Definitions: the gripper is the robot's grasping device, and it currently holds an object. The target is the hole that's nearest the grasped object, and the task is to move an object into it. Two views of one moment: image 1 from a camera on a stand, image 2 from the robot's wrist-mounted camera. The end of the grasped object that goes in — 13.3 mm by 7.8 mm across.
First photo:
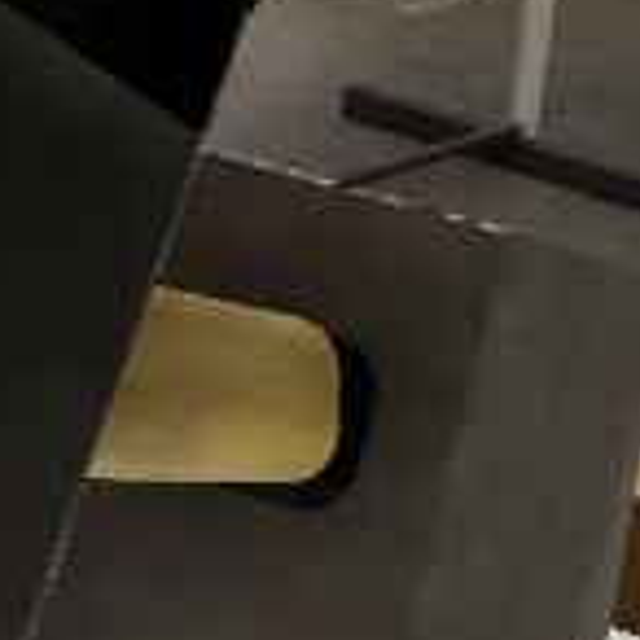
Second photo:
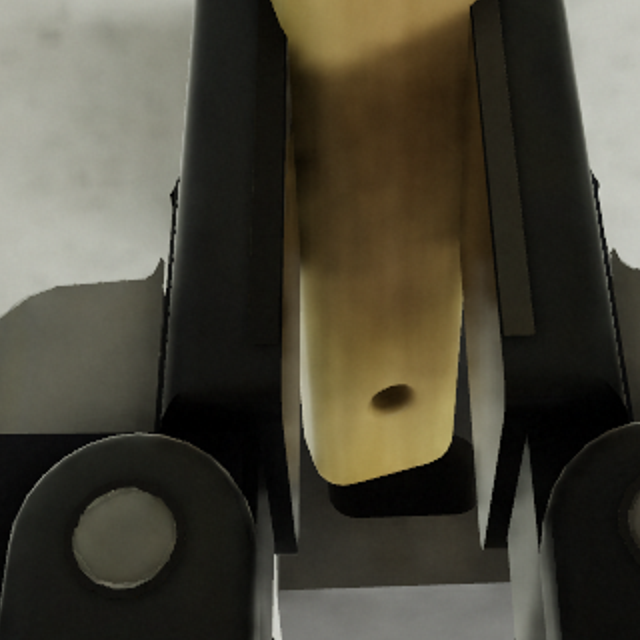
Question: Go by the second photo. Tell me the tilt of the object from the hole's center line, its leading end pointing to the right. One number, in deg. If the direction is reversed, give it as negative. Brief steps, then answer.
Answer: Leading end at (378, 449)
30 mm back along its center line: (377, 229)
If it were straight, that would be at (378, 227)
The difference has a component of 0.3 px to the left
At about 13.0 px/mm, that's 0.3 / 13.0 = 0.0 mm
Its tail end leans asin(0.0 / 30) = 0° that way
Final answer: 0

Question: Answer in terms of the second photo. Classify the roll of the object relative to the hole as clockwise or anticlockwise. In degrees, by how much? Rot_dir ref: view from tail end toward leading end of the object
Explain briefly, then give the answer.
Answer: Across its leading end, its midline runs from (315, 466) to (439, 432)
Matched to the hole, that would run from (312, 452) to (443, 447)
So it's rolled about 15° anticlockwise
Final answer: 15° anticlockwise
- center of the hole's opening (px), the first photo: (240, 400)
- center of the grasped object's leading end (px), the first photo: (238, 404)
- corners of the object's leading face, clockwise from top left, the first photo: (129, 329), (352, 327), (350, 480), (128, 478)
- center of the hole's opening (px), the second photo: (403, 475)
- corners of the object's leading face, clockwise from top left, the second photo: (304, 434), (426, 402), (453, 464), (326, 499)
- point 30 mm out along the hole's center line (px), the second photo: (409, 265)
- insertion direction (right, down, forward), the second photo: [0.04, 0.71, 0.70]
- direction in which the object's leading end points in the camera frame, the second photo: [0.04, 0.71, 0.70]
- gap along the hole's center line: 4.7 mm
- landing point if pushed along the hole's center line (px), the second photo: (378, 477)
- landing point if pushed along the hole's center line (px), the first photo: (282, 410)
